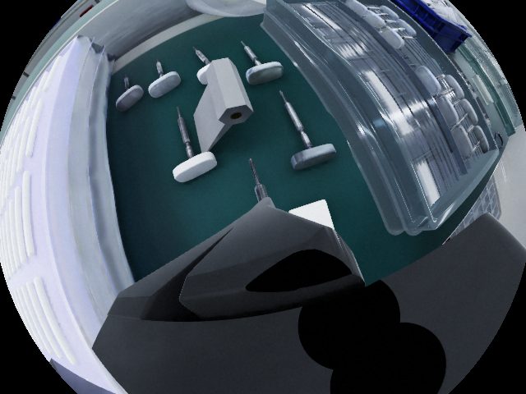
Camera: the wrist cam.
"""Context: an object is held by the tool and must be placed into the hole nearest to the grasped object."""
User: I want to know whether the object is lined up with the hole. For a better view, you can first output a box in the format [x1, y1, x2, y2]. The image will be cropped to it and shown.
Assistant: [180, 80, 320, 220]
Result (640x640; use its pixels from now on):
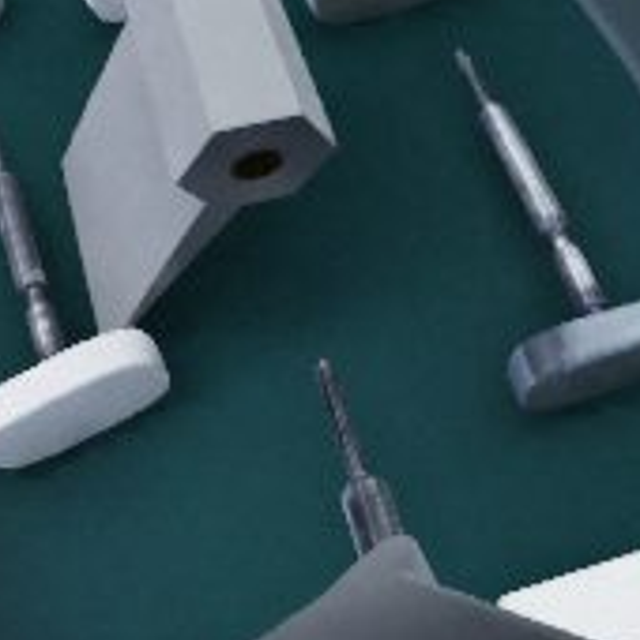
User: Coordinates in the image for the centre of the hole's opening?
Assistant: (257, 165)
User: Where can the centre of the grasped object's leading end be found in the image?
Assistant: (322, 361)
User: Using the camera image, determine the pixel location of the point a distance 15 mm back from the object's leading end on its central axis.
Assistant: (354, 460)
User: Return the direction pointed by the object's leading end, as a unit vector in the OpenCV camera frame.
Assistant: [-0.29, -0.90, 0.31]
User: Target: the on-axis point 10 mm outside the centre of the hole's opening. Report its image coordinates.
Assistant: (276, 222)
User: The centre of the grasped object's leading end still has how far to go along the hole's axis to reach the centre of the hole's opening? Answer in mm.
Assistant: 30.1 mm
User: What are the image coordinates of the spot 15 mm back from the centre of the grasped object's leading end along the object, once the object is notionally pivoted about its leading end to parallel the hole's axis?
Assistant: (357, 467)
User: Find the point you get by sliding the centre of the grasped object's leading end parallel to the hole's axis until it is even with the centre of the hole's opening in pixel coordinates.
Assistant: (261, 177)
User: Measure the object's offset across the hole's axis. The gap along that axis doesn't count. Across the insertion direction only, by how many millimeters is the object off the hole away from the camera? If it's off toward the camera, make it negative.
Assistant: +3.5 mm
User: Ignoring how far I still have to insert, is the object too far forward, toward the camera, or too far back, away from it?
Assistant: It's too far back.
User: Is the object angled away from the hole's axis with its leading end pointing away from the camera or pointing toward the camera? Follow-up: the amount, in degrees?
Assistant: 11.6° away
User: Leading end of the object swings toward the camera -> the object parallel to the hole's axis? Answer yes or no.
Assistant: yes
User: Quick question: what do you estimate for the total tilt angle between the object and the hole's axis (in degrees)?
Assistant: 11.6
